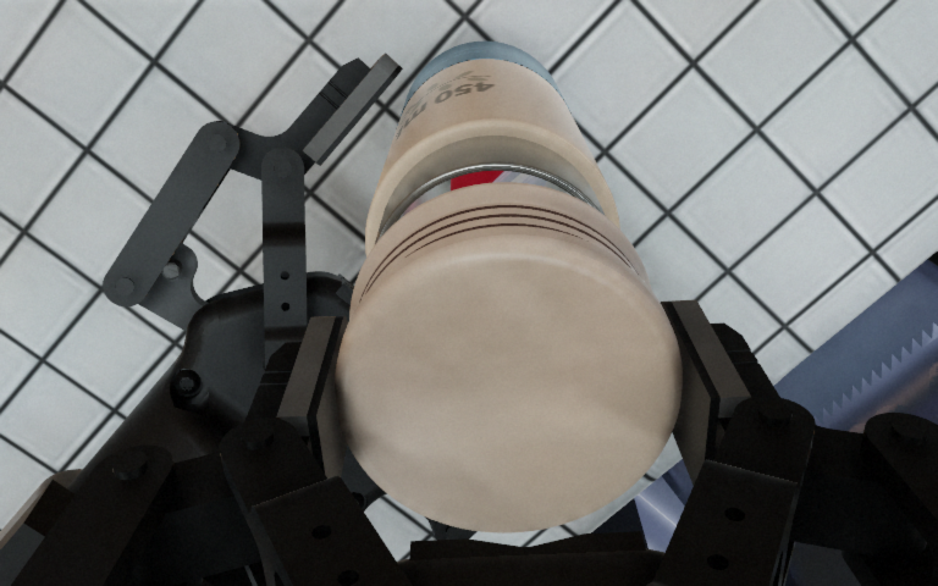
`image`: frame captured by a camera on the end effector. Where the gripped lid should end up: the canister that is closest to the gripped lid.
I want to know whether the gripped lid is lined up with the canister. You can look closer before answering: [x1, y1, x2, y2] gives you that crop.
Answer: [290, 20, 730, 460]
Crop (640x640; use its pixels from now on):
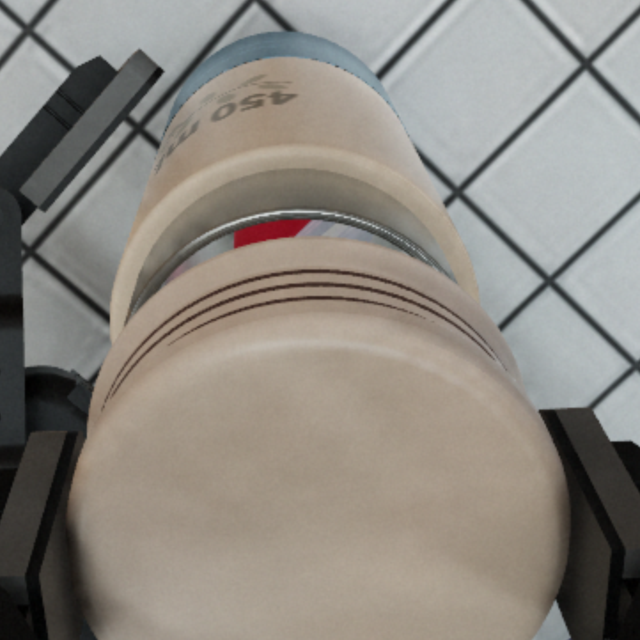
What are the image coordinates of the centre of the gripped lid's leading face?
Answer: (308, 442)
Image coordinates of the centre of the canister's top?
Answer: (299, 387)
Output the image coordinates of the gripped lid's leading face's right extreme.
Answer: (527, 425)
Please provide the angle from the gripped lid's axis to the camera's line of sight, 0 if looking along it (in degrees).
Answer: 29 degrees
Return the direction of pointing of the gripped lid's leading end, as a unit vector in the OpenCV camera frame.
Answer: [-0.02, -0.45, 0.89]
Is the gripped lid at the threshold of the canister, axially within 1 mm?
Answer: No
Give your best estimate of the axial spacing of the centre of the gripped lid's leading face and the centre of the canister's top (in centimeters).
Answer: 1.1 cm
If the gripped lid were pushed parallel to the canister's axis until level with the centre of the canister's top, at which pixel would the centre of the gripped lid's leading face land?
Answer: (305, 413)
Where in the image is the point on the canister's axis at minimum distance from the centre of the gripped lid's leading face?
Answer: (301, 415)
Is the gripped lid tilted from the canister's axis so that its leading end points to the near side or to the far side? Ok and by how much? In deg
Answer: Near side, 3 degrees
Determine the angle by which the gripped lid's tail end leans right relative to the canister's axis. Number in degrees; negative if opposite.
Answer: 1
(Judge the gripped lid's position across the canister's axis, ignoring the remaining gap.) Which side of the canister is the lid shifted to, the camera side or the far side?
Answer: The far side, 4 mm.
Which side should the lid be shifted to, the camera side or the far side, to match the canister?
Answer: The camera side, 4 mm.
